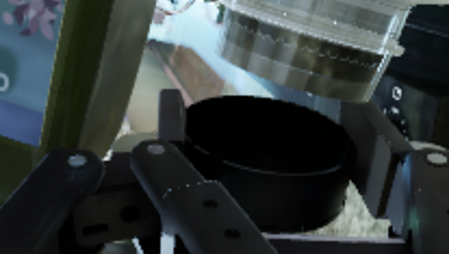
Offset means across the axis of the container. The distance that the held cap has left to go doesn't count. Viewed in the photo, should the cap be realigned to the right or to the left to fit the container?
Right

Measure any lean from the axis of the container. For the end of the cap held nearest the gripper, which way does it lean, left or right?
right

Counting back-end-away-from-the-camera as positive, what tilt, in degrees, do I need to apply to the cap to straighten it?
-10 degrees
